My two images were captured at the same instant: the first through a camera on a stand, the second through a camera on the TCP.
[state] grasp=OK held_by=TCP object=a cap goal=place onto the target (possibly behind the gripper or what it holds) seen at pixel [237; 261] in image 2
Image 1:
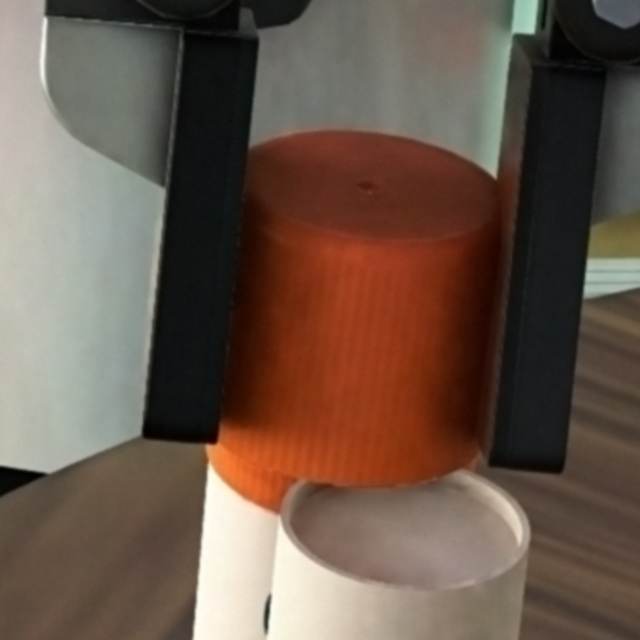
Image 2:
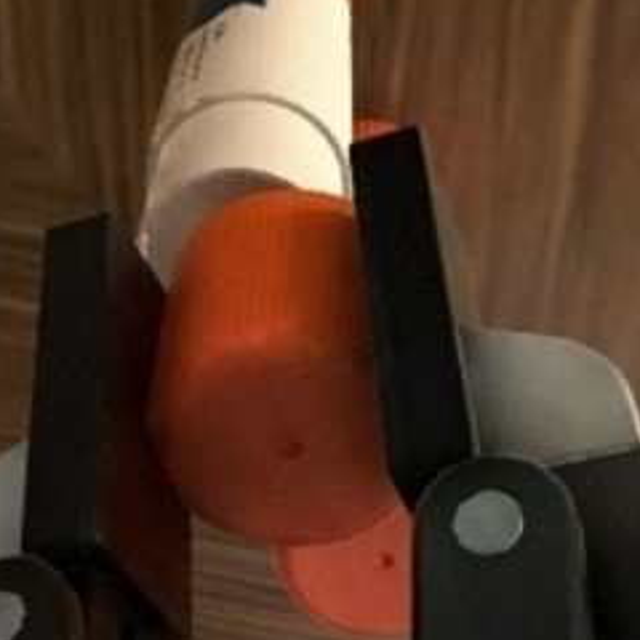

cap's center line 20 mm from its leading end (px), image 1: (364, 228)
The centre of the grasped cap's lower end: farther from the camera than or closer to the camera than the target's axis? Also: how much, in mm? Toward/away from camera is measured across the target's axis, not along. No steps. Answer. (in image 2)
closer, 2 mm
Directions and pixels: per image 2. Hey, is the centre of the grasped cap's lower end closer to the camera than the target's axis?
yes
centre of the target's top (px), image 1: (405, 521)
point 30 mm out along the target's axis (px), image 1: (435, 246)
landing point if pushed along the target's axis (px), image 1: (329, 511)
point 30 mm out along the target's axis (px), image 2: (218, 416)
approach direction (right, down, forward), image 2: [0.07, -0.45, 0.89]
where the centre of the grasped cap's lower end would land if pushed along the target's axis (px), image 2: (299, 250)
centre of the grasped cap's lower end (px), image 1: (339, 420)
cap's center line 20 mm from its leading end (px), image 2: (289, 418)
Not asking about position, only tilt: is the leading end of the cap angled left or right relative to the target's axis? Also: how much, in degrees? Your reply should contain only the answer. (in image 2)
0 degrees
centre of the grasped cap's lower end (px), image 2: (296, 296)
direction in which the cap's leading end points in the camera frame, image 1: [-0.12, 0.89, 0.45]
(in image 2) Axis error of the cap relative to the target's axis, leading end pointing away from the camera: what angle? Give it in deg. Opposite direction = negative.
-4
